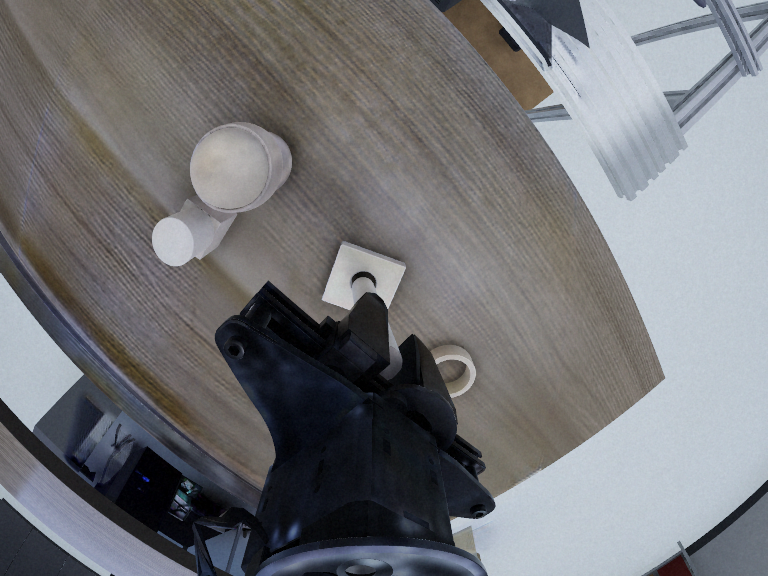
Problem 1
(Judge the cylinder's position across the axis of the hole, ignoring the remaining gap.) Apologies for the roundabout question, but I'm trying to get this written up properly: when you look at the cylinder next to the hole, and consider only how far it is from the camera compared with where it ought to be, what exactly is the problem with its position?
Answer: It's too far from the camera
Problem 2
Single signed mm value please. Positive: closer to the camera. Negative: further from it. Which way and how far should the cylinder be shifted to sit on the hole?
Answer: 1.7
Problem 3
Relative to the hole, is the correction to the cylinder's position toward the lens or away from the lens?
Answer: Toward the lens
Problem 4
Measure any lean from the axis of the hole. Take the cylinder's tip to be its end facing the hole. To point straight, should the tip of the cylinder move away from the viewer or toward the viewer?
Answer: toward
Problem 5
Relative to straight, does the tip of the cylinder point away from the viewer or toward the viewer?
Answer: away
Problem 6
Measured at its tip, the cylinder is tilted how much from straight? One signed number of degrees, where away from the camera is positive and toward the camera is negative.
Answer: +9°
